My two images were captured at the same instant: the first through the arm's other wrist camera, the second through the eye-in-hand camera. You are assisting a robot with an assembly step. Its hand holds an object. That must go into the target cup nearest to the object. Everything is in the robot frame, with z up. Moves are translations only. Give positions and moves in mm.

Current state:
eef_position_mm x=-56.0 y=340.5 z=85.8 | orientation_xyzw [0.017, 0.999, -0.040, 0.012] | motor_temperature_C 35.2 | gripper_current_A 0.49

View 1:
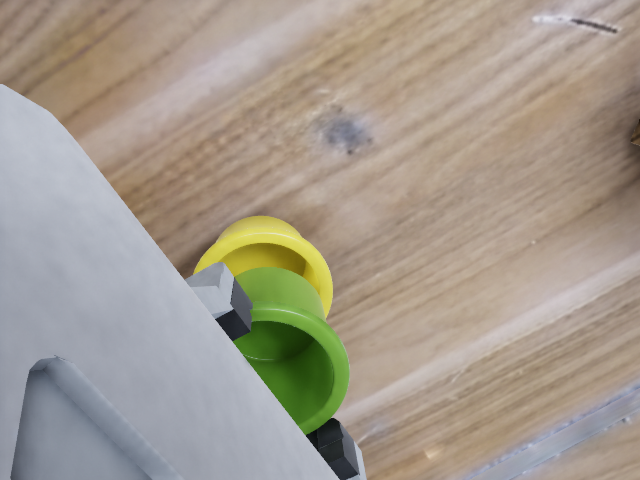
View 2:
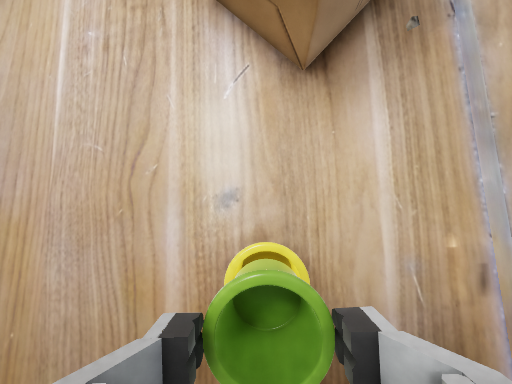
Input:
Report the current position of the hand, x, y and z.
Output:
x=-56.0 y=340.5 z=85.8

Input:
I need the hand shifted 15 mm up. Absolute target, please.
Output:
x=-56.0 y=340.5 z=100.8
